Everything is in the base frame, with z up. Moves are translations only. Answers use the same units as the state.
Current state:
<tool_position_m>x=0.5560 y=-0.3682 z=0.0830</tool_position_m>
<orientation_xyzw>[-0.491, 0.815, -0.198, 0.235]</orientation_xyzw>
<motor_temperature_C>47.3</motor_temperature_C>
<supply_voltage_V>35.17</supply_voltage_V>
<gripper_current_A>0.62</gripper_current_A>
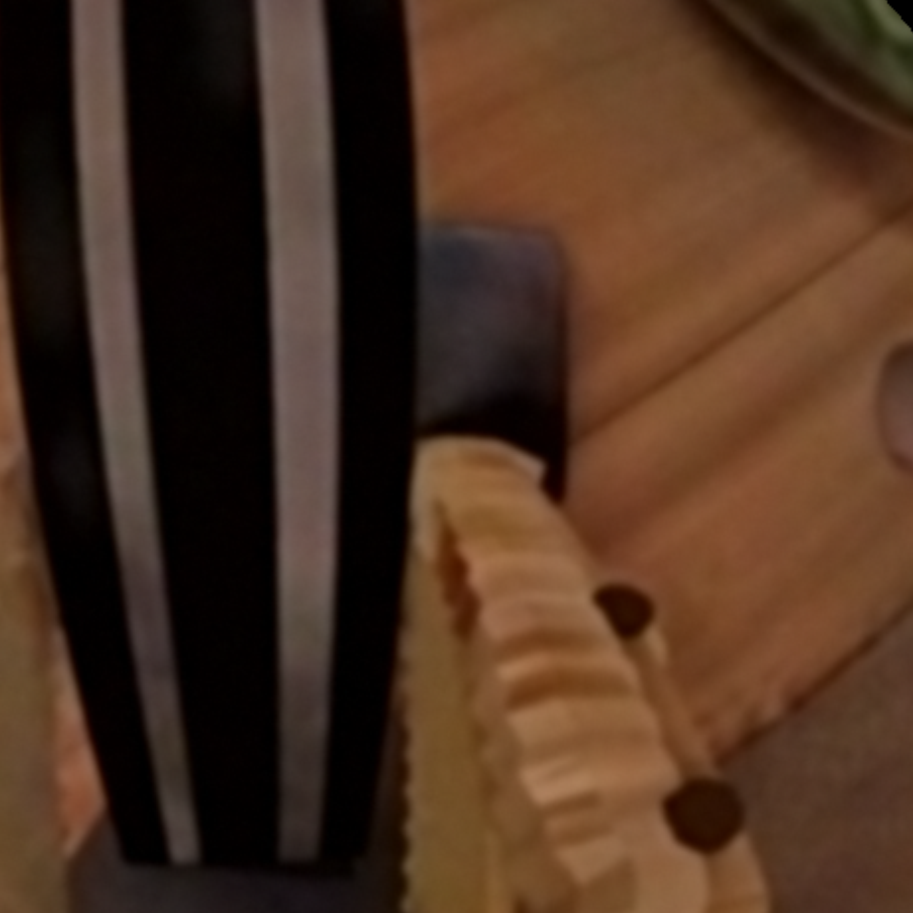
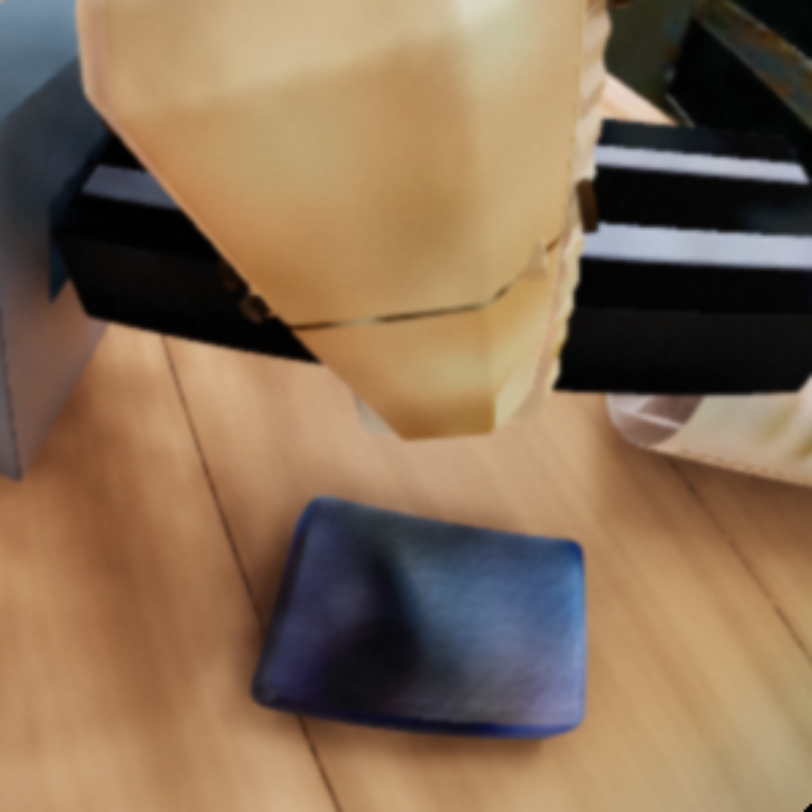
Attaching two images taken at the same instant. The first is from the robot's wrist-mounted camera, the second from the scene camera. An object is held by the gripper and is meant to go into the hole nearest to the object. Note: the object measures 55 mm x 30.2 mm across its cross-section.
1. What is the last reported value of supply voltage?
35.17 V
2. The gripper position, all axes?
x=0.5560 y=-0.3682 z=0.0830
